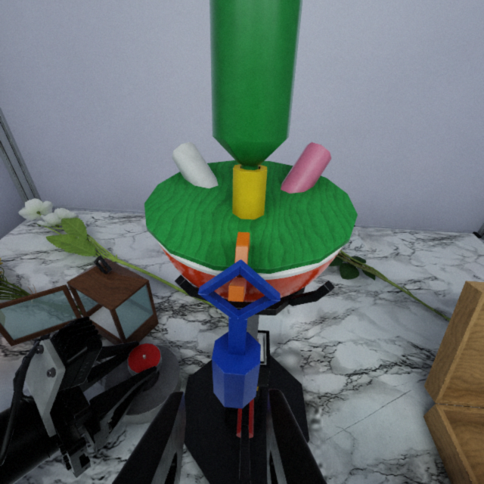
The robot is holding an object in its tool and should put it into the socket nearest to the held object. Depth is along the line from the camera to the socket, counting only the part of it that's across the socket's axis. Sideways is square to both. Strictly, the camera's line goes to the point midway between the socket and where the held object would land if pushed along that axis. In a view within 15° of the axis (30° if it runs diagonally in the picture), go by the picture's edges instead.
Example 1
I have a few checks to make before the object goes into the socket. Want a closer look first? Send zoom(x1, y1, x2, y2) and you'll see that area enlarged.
zoom(100, 330, 200, 430)
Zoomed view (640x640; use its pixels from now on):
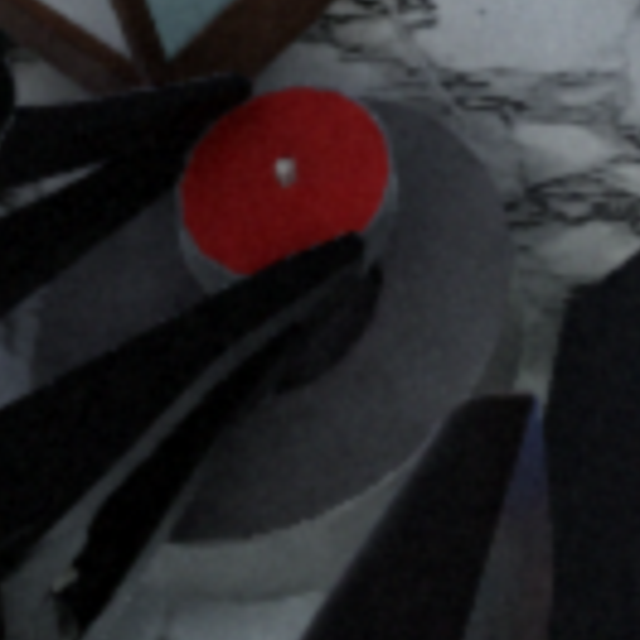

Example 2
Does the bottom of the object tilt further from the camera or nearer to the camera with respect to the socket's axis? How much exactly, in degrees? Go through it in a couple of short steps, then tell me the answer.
Bottom at (291, 213)
20 mm back along its center line: (284, 162)
If it were straight, that would be at (272, 155)
The difference has a component of 11.0 px nearer to the camera
At about 4.57 px/mm, that's 11.0 / 4.57 = 2.4 mm
Its top leans asin(2.4 / 20) = 7° that way, so its bottom points further from the camera
Answer: 7° further

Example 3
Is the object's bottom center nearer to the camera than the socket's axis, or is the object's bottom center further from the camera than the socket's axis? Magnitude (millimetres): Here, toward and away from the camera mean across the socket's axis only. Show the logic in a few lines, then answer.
Bottom at (291, 213), socket at (278, 295)
Gap along the axis ≈ 22.0 mm
Pushed straight in, it lands at (310, 274)
Its miss has a component of 4.9 px further from the camera
Scale that way ≈ 4.5 px/mm
Offset = 4.9 / 4.5 = 1.1 mm
Answer: 1.1 mm further

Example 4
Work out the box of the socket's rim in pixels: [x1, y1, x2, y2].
[171, 200, 383, 398]

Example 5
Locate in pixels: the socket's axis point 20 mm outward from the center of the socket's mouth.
(259, 240)

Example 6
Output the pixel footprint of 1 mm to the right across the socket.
5.7

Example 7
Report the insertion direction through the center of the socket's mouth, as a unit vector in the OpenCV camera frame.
[-0.03, 0.81, 0.59]

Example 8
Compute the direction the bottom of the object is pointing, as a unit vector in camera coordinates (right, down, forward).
[-0.16, 0.76, 0.63]
